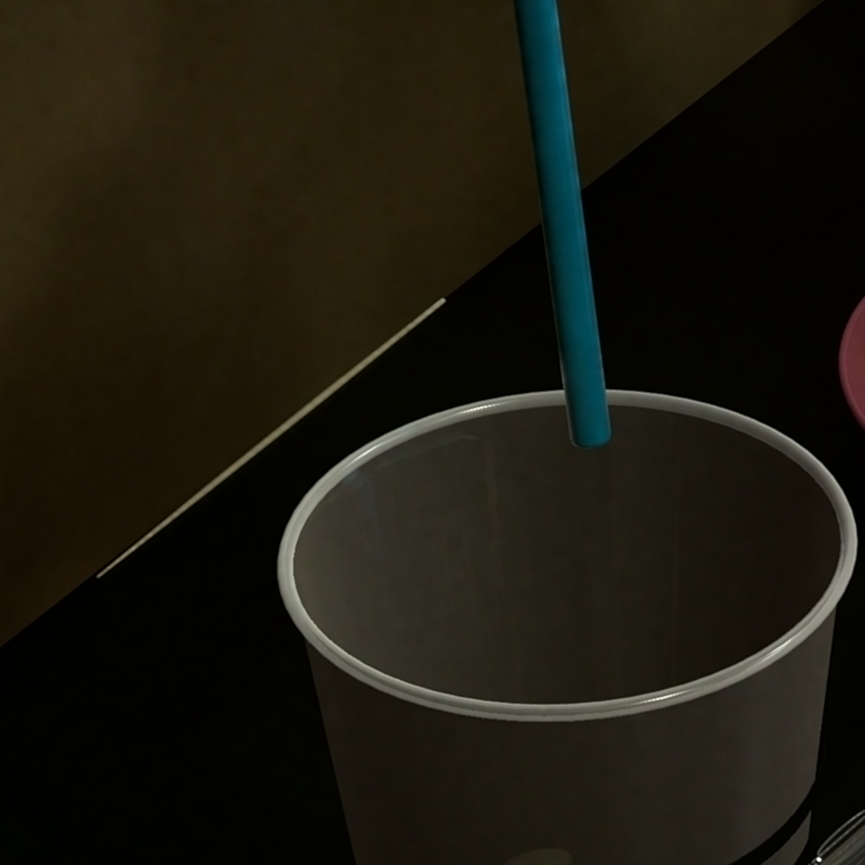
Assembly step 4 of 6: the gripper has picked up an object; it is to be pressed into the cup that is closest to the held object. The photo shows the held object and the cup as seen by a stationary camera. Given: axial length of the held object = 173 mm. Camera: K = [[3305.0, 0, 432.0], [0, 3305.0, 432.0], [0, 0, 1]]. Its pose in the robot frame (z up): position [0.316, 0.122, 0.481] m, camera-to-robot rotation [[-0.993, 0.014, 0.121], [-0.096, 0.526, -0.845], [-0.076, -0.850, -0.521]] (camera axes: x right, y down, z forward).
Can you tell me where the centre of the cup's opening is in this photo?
[565, 537]
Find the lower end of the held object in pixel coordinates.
[591, 442]
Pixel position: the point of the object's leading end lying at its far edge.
[591, 433]
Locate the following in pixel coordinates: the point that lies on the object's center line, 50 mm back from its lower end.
[555, 163]
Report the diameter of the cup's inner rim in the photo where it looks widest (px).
551 px
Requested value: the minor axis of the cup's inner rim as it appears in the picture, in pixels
304 px
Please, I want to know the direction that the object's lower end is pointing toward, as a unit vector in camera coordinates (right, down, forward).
[0.14, 0.89, 0.43]
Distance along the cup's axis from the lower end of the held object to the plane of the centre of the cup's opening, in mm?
17 mm
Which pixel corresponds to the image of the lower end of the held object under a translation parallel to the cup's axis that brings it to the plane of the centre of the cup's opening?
[596, 529]
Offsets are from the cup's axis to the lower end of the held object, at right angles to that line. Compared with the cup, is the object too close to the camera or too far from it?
Too far
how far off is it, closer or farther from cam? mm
farther, 2 mm
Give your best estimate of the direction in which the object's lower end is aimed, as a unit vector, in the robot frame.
[-0.07, 0.10, -0.99]
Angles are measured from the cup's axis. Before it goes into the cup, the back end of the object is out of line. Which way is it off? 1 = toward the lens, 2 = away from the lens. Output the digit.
2
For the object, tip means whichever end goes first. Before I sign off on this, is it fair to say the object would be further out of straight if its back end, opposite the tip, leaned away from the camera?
Yes
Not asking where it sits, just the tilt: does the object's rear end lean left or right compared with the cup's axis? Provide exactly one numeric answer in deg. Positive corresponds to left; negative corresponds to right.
4
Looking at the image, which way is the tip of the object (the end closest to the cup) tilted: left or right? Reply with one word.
right
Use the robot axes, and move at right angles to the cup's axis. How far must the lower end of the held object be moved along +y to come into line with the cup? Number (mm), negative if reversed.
2
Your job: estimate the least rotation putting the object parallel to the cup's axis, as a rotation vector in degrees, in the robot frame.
[-6, -4, 0]
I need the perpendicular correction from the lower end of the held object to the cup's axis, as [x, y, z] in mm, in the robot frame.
[5.1, 2.5, 0.0]
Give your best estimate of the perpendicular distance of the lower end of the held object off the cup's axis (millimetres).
6 mm
